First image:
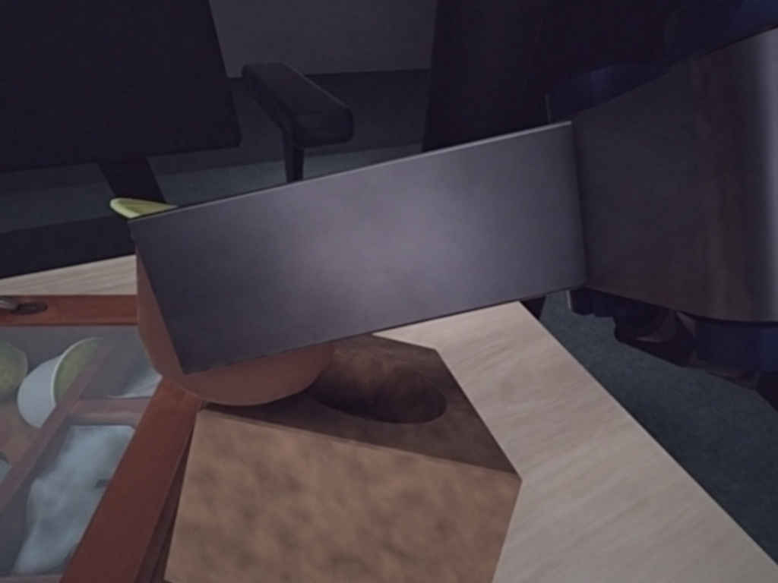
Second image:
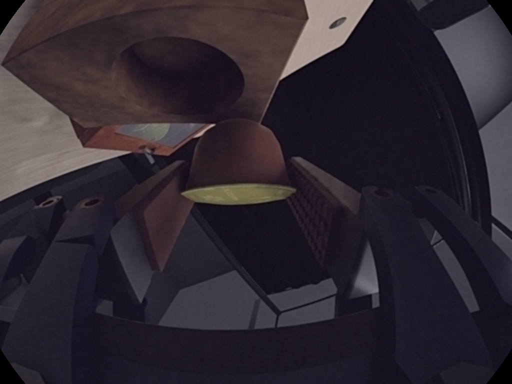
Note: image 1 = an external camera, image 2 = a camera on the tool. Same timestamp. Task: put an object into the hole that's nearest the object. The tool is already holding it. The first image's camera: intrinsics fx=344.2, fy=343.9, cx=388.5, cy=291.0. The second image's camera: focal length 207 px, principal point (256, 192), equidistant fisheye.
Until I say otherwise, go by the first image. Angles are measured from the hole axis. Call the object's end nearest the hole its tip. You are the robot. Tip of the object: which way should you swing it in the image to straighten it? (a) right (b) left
a
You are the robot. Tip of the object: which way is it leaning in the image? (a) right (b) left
b
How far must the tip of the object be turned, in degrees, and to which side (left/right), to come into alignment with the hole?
3 degrees, right
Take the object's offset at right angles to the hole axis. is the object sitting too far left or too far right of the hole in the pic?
too far left
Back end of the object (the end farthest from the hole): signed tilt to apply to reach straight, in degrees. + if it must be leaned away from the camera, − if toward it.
3°
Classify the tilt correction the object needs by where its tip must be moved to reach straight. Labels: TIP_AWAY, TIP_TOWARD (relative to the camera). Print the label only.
TIP_TOWARD
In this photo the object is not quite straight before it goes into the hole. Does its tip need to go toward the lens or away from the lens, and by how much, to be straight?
Toward the lens, 3°
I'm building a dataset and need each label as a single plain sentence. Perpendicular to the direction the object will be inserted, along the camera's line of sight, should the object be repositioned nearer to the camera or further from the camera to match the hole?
It should be repositioned further from the camera.
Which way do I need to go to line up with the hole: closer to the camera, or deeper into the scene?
Deeper into the scene.
